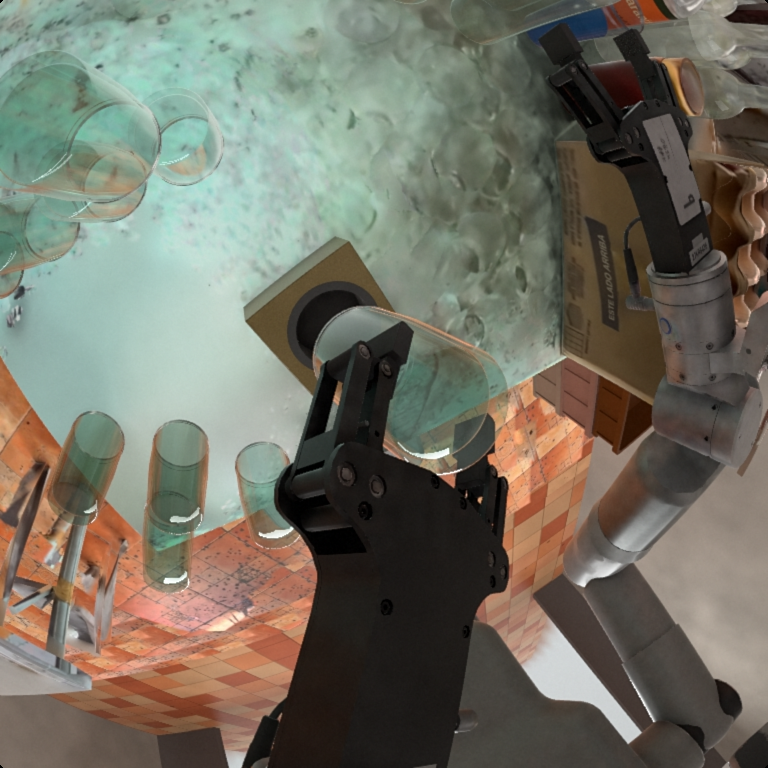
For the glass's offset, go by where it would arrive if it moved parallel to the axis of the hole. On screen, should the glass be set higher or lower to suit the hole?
lower
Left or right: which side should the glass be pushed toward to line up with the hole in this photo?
right
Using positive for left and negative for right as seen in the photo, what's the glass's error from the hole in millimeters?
+8.5 mm
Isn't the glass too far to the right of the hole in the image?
No
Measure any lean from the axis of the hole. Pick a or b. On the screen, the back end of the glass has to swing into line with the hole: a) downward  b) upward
a
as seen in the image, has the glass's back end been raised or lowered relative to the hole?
it's been raised.
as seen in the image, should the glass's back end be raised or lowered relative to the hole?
it should be lowered.
